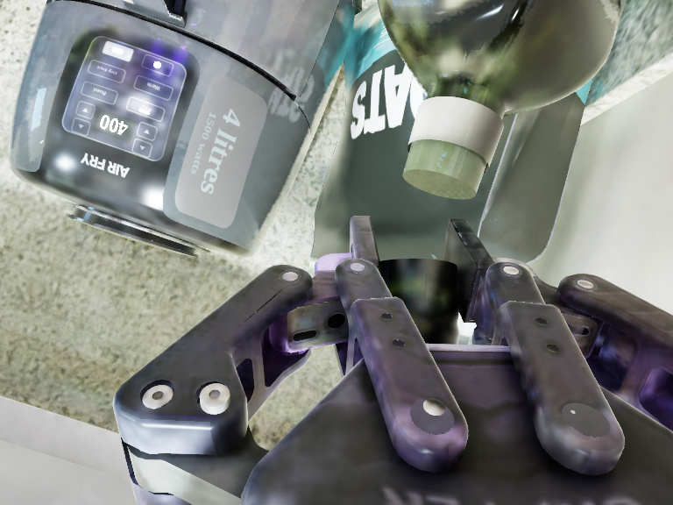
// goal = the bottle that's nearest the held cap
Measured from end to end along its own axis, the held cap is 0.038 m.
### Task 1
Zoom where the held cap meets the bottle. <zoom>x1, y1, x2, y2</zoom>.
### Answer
<zoom>350, 100, 600, 350</zoom>
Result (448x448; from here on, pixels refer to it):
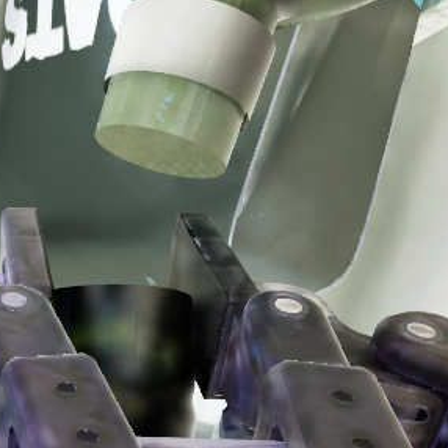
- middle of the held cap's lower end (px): (110, 300)
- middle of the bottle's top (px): (158, 152)
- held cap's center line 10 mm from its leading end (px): (111, 352)
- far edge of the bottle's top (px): (153, 170)
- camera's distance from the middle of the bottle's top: 17.2 cm
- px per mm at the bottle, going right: 5.0
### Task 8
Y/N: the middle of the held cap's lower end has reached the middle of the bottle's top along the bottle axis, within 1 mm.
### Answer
no
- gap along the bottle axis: 32.4 mm
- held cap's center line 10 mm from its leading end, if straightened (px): (95, 350)
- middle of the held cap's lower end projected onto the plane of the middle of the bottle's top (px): (161, 144)
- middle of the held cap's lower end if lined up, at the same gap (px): (110, 303)
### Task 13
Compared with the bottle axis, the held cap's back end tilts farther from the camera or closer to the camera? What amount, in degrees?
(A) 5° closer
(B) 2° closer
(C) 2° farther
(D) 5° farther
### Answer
A
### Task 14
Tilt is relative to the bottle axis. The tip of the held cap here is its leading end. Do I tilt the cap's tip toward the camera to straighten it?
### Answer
Yes.
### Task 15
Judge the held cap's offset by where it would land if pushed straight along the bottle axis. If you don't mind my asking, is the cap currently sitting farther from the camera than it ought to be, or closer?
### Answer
closer
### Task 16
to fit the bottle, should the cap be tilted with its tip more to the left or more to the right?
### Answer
right
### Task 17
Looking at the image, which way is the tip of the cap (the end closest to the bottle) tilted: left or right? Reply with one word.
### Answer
left
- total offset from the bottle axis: 5.4 mm
